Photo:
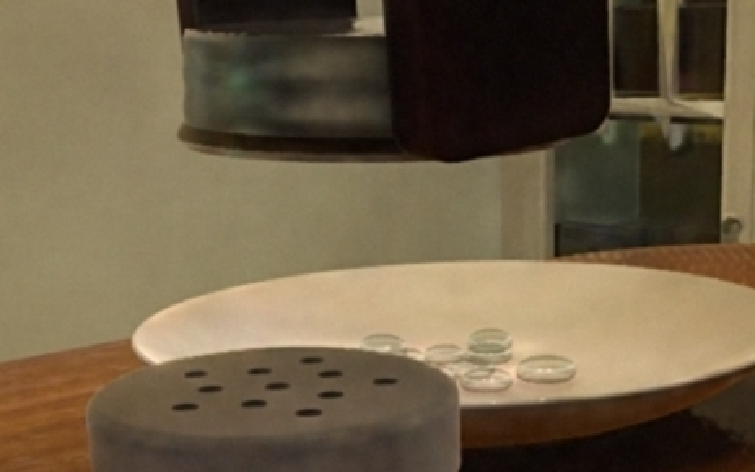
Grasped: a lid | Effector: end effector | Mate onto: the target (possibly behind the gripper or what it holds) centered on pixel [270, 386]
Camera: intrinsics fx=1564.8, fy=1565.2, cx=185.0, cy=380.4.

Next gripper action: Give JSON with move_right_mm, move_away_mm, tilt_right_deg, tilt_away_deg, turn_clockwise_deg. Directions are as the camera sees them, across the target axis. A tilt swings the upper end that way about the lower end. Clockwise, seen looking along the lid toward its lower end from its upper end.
{"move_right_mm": -12.4, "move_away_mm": -13.2, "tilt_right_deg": -2, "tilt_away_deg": 0, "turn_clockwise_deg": 0}

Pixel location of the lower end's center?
(372, 138)

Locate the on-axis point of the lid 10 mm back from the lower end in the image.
(372, 47)

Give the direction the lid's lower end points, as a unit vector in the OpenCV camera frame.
[0.02, 0.97, 0.26]

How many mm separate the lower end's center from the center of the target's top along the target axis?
24.7 mm

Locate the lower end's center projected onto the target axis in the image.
(257, 158)

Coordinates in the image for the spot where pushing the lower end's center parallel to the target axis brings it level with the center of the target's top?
(380, 353)
